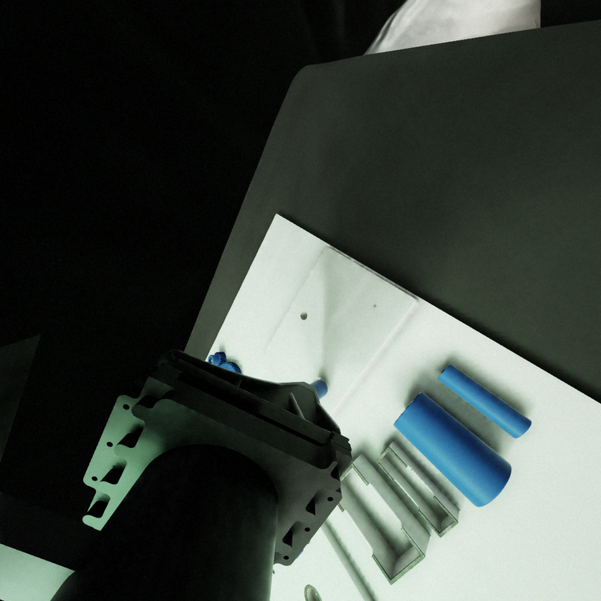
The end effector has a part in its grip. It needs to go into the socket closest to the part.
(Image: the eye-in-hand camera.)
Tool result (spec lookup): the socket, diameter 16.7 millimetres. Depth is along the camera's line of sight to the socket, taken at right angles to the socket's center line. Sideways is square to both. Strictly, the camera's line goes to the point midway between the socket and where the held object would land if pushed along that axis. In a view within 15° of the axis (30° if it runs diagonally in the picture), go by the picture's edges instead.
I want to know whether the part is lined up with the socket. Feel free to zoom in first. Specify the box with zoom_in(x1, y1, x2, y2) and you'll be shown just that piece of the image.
zoom_in(280, 330, 380, 430)
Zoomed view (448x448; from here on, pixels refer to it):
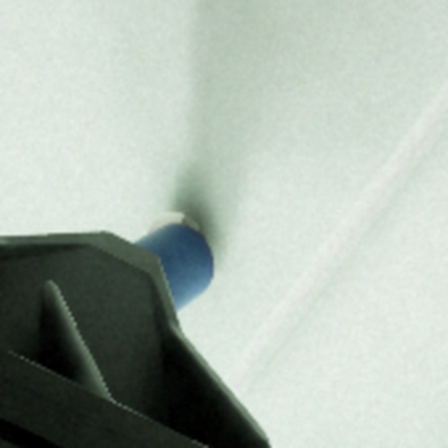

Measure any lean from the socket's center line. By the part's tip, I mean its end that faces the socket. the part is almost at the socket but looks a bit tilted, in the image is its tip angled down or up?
its tip is angled up.

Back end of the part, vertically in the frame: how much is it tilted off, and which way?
6°, down

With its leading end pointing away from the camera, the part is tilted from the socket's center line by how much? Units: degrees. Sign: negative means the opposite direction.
8

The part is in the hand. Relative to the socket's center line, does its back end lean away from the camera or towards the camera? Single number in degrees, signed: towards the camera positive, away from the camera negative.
8

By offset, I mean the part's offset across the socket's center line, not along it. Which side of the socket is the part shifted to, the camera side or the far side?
The camera side, 4.0 mm.

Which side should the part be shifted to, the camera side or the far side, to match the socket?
The far side, 4.0 mm.
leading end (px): (180, 260)
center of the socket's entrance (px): (176, 252)
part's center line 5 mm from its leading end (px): (170, 267)
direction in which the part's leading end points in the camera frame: [0.49, 0.08, 0.87]

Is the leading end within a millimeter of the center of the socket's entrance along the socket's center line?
no
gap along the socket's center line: 5.2 mm
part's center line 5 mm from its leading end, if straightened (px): (166, 265)
